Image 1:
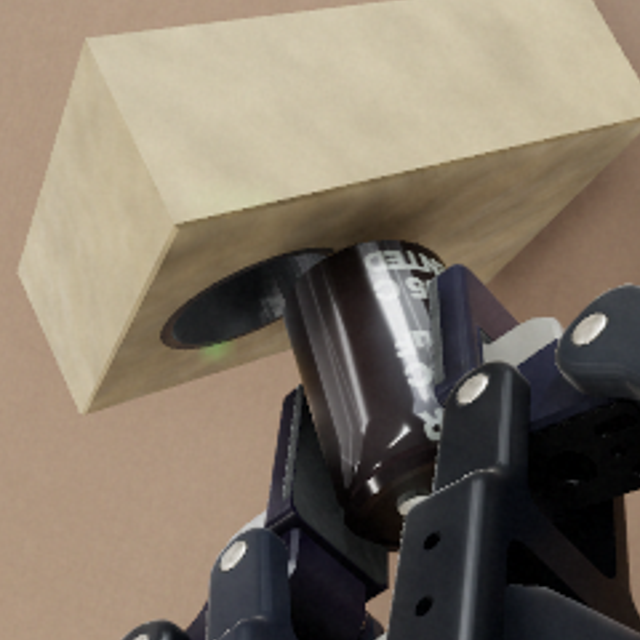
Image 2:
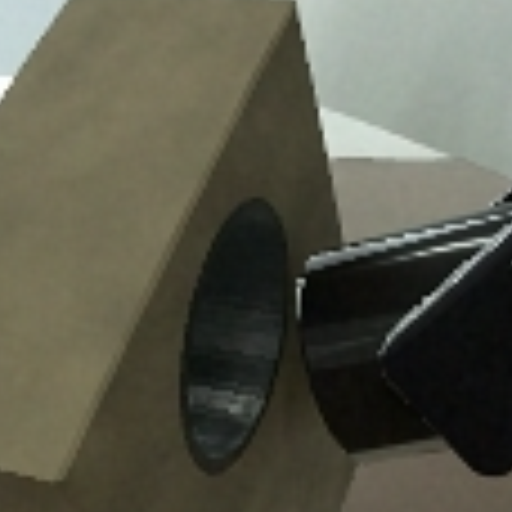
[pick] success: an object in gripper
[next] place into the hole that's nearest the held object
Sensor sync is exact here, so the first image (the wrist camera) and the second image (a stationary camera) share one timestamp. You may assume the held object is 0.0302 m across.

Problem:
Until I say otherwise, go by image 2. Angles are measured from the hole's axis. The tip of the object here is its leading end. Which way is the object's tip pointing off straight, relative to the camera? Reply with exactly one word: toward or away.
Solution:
away
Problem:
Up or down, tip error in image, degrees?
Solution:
Down 23°
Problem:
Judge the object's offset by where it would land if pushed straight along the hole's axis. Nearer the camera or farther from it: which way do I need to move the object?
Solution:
Nearer the camera.
